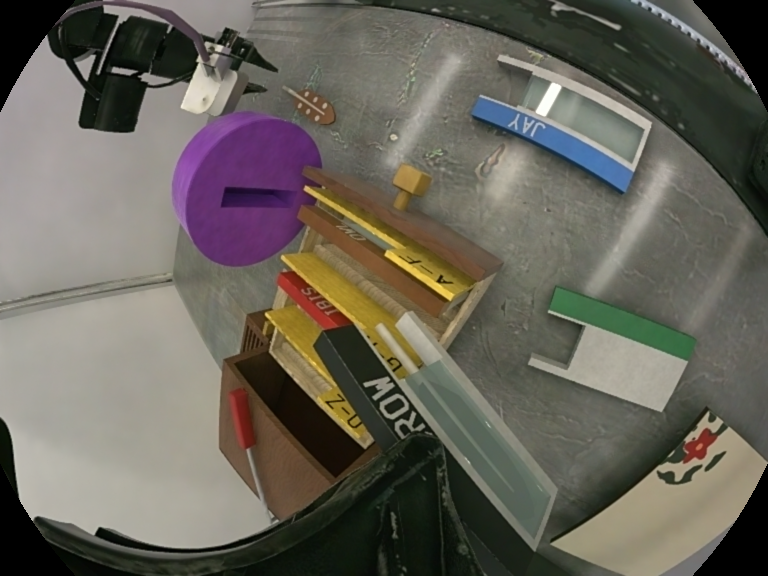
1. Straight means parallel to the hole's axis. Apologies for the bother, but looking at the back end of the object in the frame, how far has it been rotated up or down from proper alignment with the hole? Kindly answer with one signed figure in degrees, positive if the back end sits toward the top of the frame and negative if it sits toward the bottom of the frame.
-13.4°

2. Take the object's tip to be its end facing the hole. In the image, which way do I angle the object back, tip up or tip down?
Tip down

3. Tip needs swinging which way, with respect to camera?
Toward the camera.

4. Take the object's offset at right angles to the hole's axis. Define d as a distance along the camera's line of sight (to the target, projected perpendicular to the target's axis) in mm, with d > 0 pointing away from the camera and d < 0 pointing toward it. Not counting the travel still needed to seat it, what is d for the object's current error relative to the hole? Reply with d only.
-11.2

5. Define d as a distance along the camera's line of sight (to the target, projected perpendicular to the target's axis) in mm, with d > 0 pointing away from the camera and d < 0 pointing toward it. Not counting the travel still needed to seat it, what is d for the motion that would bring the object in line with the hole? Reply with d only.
11.2

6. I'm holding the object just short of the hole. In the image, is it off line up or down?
down

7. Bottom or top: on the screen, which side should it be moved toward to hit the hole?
top
